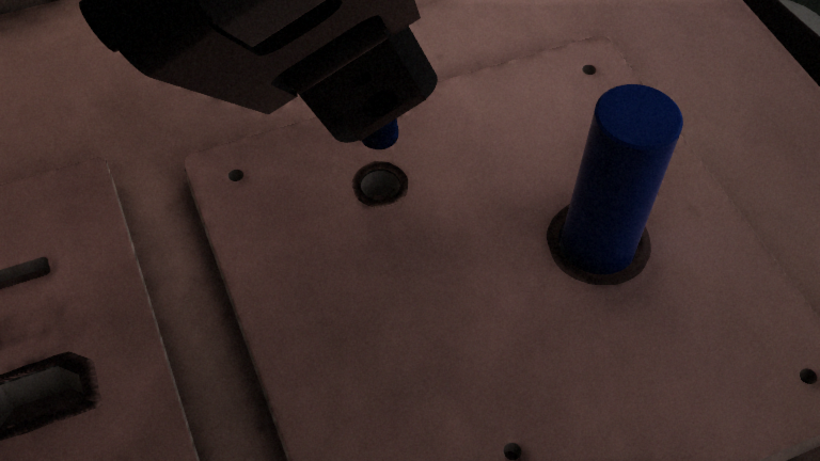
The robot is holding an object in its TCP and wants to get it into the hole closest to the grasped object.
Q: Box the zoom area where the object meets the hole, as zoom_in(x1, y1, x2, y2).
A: zoom_in(310, 80, 440, 210)
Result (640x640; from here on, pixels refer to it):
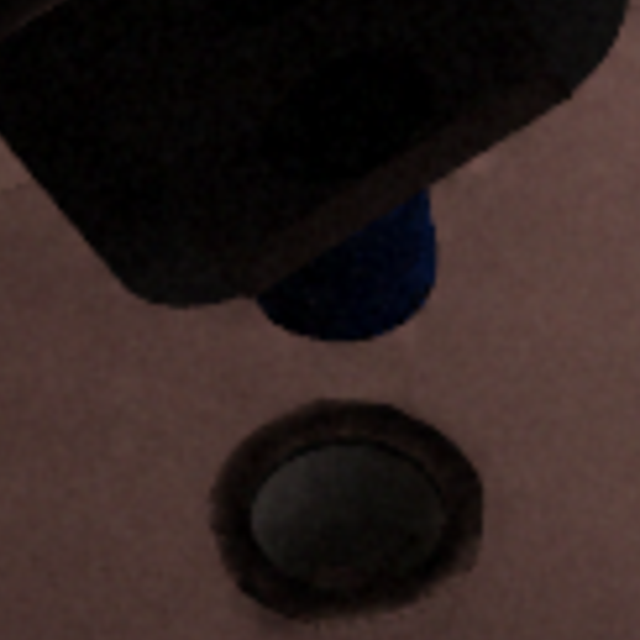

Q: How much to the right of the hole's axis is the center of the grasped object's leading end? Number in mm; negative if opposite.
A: 0

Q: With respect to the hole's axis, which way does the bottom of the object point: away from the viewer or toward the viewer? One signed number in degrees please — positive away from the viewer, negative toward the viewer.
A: 2

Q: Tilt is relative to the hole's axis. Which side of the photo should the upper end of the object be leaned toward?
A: The right.

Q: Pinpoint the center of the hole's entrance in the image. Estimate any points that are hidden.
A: (347, 511)

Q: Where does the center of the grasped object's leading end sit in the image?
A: (345, 275)

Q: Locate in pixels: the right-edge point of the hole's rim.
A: (445, 511)

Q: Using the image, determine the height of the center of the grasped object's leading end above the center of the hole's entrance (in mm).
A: 16

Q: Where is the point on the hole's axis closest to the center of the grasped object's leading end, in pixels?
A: (346, 282)

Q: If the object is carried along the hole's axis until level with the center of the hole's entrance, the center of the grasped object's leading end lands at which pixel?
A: (346, 504)
